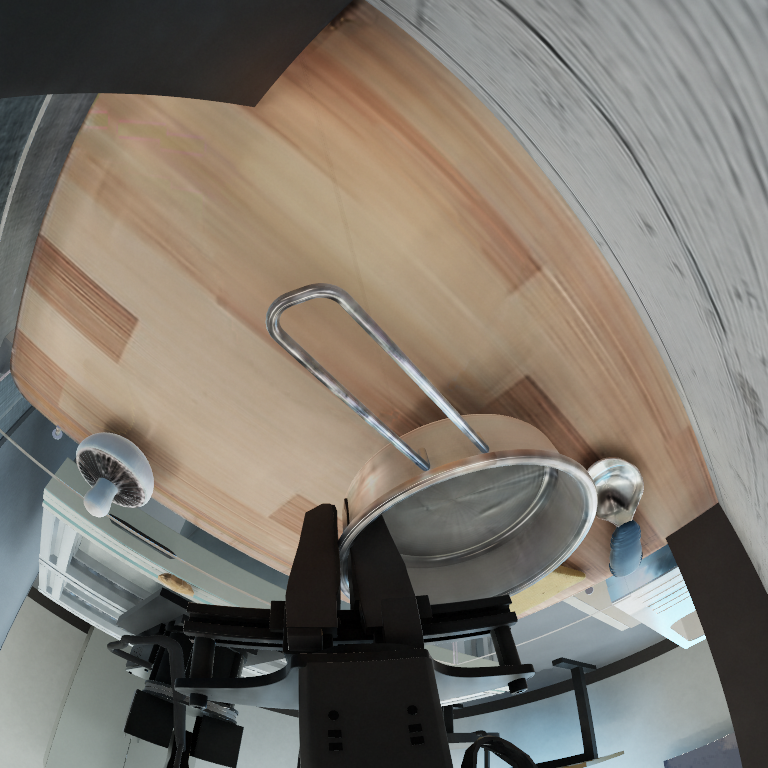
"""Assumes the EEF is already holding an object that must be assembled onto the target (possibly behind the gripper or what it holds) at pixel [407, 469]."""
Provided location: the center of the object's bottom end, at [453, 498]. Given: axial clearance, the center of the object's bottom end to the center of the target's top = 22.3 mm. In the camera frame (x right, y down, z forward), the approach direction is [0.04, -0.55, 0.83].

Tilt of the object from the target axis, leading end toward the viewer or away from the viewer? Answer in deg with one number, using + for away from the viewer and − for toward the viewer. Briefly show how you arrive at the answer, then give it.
Leading end at [453, 498]
30 mm back along its center line: [474, 560]
If it were straight, that would be at [459, 562]
The difference has a component of 0.1 px toward the viewer
At about 1.43 px/mm, that's 0.1 / 1.43 = 0.1 mm
Its rear end leans asin(0.1 / 30) = 0° that way
Final answer: 0
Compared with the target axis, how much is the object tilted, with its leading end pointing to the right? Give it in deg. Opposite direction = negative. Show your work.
Leading end at [453, 498]
30 mm back along its center line: [474, 560]
If it were straight, that would be at [459, 562]
The difference has a component of 15.3 px to the right
At about 2.85 px/mm, that's 15.3 / 2.85 = 5.4 mm
Its rear end leans asin(5.4 / 30) = 10° that way, so its leading end points to the left
Final answer: -10
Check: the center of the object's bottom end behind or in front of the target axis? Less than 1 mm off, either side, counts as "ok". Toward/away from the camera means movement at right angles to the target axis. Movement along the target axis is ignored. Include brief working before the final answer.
Leading end at [453, 498], target at [407, 469]
Gap along the axis ≈ 22.3 mm
Pushed straight on, it lands at [448, 459]
Its miss has a component of 6.6 px toward the viewer
Scale that way ≈ 1.58 px/mm
Offset = 6.6 / 1.58 = 4.2 mm
Final answer: In front
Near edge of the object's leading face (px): [452, 414]
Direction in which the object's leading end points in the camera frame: [-0.14, -0.53, 0.84]
